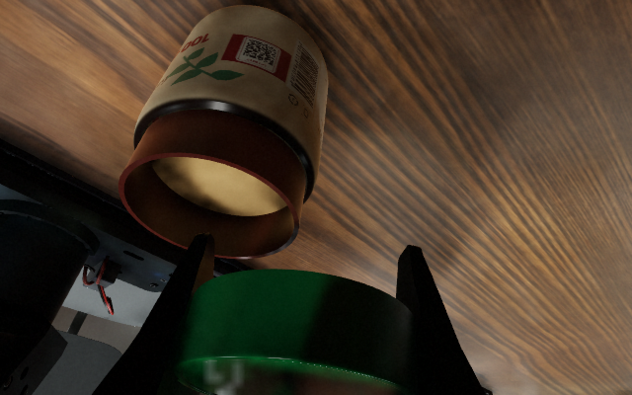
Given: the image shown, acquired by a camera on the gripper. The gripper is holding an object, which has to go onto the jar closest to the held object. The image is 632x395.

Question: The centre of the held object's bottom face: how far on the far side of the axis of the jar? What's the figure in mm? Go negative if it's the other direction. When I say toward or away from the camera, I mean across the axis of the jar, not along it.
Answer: 4.6

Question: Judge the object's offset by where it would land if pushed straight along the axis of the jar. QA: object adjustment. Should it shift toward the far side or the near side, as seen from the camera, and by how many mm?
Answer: Near side, 4.6 mm

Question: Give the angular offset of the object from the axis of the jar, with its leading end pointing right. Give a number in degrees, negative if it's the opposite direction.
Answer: 0

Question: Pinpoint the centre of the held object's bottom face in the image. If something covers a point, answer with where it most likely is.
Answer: (302, 320)

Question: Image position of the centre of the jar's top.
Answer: (211, 215)

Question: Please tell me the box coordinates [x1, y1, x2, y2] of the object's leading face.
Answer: [193, 268, 415, 354]

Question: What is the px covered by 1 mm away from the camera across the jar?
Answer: 1.6

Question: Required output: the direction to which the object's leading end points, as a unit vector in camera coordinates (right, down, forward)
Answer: [0.10, -0.78, 0.62]

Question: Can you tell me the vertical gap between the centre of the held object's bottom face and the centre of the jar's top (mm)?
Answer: 27.2 mm

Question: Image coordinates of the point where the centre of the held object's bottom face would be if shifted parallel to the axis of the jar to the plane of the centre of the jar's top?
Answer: (312, 244)

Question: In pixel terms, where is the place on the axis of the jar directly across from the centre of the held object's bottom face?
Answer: (184, 292)

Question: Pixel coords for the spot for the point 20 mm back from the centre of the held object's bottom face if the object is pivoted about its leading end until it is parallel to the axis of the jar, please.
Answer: (293, 392)
